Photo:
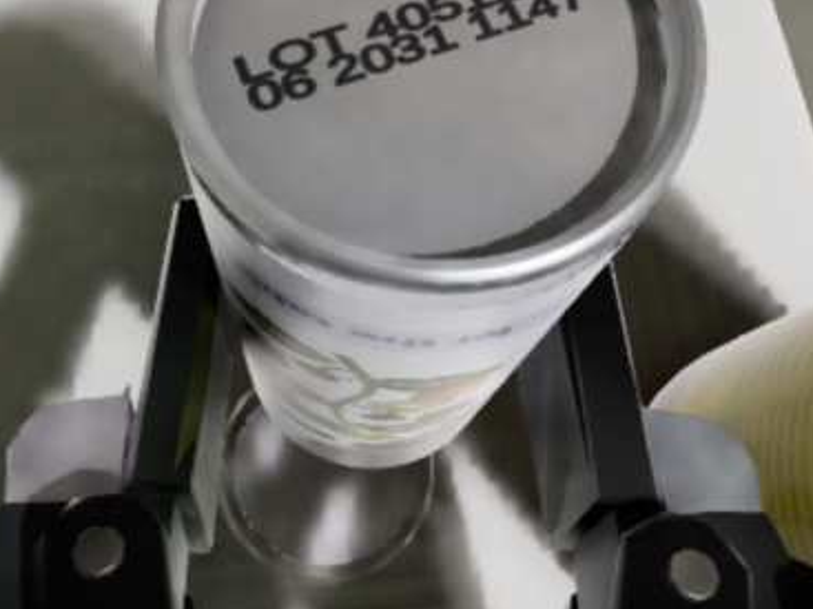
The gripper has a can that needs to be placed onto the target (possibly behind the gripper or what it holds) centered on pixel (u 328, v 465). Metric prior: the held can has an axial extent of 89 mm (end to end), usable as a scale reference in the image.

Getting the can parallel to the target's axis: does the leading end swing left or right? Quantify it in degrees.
left, 6°
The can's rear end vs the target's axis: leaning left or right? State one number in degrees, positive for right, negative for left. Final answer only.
-6
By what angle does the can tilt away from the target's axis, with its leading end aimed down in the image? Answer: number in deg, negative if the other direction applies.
1
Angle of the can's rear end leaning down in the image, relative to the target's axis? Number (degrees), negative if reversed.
-1
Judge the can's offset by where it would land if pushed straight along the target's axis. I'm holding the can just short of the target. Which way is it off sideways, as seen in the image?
Right.
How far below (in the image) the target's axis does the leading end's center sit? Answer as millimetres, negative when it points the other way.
-17
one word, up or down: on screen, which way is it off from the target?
up
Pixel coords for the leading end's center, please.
(371,342)
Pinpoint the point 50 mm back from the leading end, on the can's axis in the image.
(394,229)
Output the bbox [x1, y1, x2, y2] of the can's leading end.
[247, 228, 492, 468]
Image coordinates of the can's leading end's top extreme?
(370,228)
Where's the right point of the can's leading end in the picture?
(492,343)
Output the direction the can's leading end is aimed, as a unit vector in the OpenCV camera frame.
[-0.05, 0.37, 0.93]
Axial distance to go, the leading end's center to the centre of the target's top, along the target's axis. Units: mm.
Hard to tell from nearly end-on: about 20 to 38 mm. A side view would settle it.
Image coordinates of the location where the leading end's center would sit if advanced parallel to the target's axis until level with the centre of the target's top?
(350,373)
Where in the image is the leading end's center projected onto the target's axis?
(346,448)
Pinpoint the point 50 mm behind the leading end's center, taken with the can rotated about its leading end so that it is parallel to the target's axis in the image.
(442,238)
